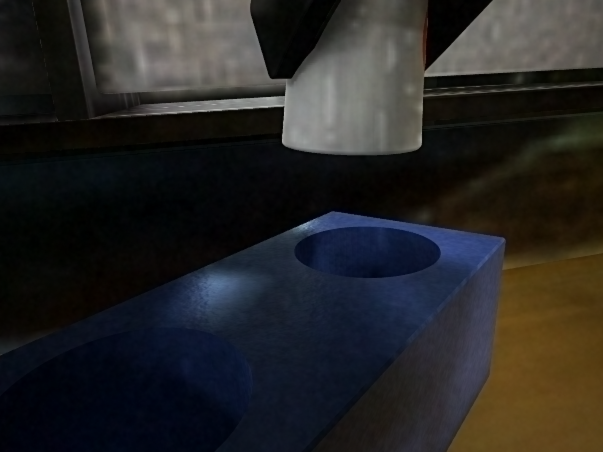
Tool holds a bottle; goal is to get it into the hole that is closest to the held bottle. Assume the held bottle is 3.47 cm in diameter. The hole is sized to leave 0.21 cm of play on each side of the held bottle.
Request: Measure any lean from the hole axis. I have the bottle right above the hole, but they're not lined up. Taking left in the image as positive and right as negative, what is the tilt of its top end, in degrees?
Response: -3°
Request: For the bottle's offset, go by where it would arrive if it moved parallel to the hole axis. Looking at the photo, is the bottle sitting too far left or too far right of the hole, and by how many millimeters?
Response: Too far left, 4.0 mm
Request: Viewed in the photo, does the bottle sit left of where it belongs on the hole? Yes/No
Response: Yes
